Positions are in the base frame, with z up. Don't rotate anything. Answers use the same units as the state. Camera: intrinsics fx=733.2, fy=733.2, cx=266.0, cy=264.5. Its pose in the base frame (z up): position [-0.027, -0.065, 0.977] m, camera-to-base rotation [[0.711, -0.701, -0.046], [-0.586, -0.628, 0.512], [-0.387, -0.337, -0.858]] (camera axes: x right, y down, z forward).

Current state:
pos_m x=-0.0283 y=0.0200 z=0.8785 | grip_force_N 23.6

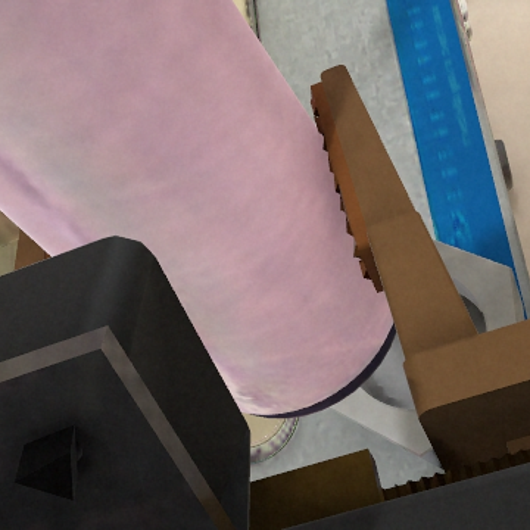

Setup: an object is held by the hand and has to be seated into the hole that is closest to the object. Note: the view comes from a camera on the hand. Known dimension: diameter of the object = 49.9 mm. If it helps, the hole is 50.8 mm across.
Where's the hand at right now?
x=-0.0283 y=0.0200 z=0.8785
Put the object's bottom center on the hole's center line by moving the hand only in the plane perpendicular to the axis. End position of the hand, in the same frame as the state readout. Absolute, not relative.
x=-0.0113 y=0.0363 z=0.8785
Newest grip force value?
23.6 N
